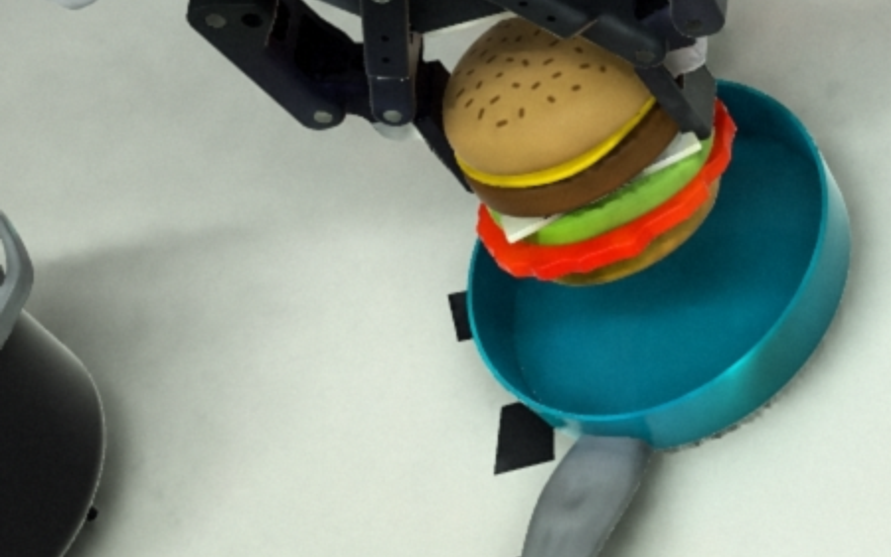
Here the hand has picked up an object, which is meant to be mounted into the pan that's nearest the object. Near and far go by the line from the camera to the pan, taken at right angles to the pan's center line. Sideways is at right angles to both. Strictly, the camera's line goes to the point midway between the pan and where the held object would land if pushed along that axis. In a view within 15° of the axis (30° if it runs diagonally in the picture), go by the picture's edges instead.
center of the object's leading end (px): (625, 216)
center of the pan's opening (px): (643, 245)
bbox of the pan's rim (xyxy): [472, 82, 822, 415]
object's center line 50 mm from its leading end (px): (549, 84)
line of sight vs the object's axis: 57°
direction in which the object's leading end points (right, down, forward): [0.40, 0.69, 0.61]
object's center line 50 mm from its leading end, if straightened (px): (546, 121)
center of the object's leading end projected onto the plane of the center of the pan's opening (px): (647, 242)
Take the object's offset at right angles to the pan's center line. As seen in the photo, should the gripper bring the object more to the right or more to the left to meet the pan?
It should bring it more to the left.
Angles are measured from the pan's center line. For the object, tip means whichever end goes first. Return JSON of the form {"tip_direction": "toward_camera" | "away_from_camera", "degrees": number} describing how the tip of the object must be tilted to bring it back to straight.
{"tip_direction": "away_from_camera", "degrees": 14}
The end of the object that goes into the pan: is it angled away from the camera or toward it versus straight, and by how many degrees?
Toward the camera, 14°
